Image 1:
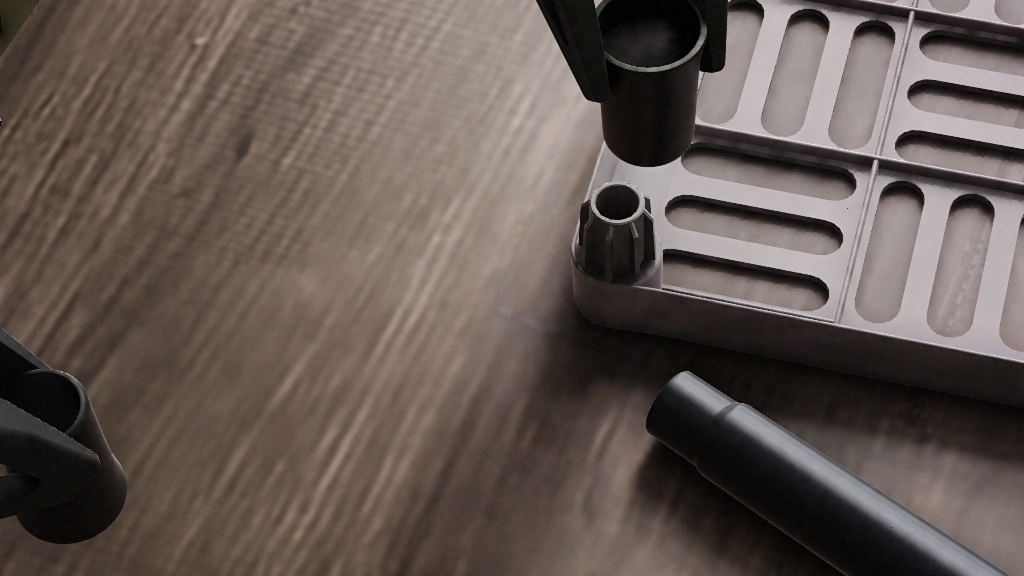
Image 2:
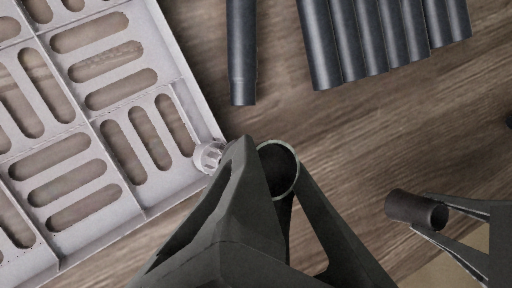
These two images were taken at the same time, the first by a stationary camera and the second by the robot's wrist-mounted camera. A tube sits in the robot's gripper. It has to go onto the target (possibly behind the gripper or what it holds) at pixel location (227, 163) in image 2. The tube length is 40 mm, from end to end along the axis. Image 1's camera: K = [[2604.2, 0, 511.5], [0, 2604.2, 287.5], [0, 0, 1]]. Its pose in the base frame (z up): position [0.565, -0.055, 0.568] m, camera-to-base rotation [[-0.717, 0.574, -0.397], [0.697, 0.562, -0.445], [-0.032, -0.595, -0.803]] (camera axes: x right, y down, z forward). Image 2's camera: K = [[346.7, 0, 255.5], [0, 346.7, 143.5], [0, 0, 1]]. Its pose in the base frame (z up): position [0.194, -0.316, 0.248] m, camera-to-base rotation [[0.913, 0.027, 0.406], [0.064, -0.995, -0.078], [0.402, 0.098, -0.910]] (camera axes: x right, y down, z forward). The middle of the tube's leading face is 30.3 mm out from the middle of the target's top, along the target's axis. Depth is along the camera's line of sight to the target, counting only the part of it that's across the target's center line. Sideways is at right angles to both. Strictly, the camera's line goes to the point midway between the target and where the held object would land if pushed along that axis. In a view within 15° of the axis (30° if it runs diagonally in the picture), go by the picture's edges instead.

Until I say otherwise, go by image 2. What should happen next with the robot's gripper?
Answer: Shift the tube 5.7 mm down in the image and 5.9 mm away from the camera. Then push it straight on.
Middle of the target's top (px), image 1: (617, 201)
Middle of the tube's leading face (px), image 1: (648, 134)
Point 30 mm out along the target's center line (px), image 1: (617, 126)
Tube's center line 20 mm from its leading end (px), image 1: (648, 81)
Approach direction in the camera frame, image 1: [0.03, 0.60, 0.80]
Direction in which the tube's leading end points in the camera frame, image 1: [0.04, 0.58, 0.81]
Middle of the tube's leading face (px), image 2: (239, 158)
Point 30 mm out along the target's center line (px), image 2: (244, 171)
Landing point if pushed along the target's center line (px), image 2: (222, 152)
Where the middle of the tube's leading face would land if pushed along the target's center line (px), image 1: (647, 210)

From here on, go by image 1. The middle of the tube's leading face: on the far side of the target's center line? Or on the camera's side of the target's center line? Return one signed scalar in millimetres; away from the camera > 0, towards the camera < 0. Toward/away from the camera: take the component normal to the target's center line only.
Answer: -2.6
